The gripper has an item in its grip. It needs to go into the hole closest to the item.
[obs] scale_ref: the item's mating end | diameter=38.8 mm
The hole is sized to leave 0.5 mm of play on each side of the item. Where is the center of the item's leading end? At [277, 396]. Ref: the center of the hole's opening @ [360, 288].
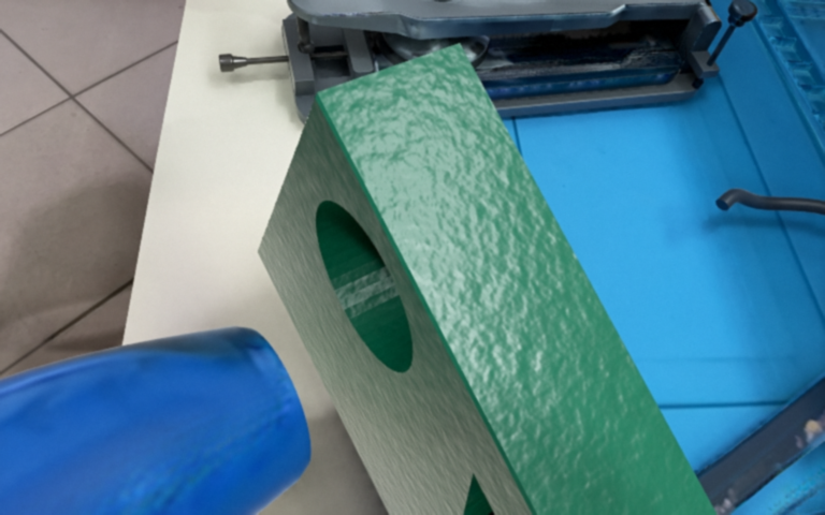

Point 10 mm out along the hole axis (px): [319, 308]
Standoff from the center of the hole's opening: 26 mm
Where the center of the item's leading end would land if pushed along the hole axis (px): [396, 334]
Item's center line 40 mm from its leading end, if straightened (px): [54, 513]
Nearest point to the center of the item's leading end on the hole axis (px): [245, 343]
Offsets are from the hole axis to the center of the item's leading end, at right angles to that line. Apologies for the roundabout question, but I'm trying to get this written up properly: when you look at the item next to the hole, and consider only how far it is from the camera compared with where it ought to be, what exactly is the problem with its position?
It's too close to the camera
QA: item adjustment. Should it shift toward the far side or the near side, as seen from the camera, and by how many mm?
Far side, 8 mm
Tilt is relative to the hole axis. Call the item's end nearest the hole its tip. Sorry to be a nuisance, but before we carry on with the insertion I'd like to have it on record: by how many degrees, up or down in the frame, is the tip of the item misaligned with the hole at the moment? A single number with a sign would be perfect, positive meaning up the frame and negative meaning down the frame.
-4°
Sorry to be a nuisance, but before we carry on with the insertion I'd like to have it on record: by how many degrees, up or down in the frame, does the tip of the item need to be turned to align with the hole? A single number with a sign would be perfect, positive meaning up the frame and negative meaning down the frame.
+4°
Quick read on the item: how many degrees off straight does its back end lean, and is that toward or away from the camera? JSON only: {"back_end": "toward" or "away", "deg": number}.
{"back_end": "toward", "deg": 10}
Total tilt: 10°
